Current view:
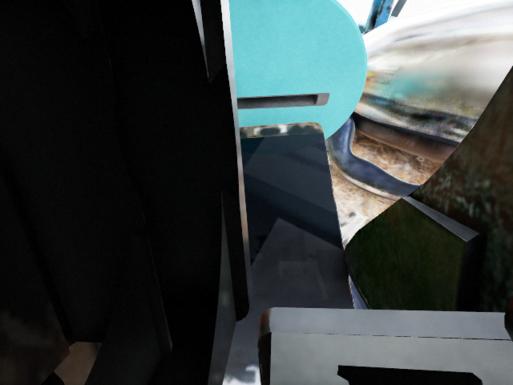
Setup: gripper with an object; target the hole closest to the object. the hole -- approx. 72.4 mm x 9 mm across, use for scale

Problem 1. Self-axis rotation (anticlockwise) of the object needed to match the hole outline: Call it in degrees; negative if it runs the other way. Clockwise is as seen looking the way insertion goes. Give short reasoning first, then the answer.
Across its leading end, its midline runs from (228, 130) to (316, 124)
Matched to the hole, that would run from (228, 129) to (315, 125)
So it's rolled about 2° anticlockwise
=> -2

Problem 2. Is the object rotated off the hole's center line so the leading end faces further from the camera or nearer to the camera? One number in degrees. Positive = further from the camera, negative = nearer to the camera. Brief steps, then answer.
Leading end at (271, 127)
50 mm back along its center line: (272, 187)
If it were straight, that would be at (272, 186)
The difference has a component of 1.0 px further from the camera
At about 0.8 px/mm, that's 1.0 / 0.8 = 1.2 mm
Its rear end leans asin(1.2 / 50) = 1° that way, so its leading end points nearer to the camera
=> -1

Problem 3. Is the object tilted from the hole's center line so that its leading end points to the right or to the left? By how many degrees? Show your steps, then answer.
Leading end at (271, 127)
50 mm back along its center line: (272, 187)
If it were straight, that would be at (272, 186)
The difference has a component of 0.8 px to the right
At about 1.61 px/mm, that's 0.8 / 1.61 = 0.5 mm
Its rear end leans asin(0.5 / 50) = 1° that way, so its leading end points to the left
=> 1° left

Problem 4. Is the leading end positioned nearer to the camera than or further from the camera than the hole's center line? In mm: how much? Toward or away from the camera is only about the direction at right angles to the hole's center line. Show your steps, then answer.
Leading end at (271, 127), hole at (268, 102)
Gap along the axis ≈ 21.5 mm
Pushed straight in, it lands at (271, 107)
Its miss has a component of 5.6 px further from the camera
Scale that way ≈ 1.1 px/mm
Offset = 5.6 / 1.1 = 5.1 mm
=> 5.1 mm further
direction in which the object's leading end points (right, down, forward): [0.01, -0.89, 0.45]
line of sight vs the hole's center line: 38°
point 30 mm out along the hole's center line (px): (269, 131)
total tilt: 2°
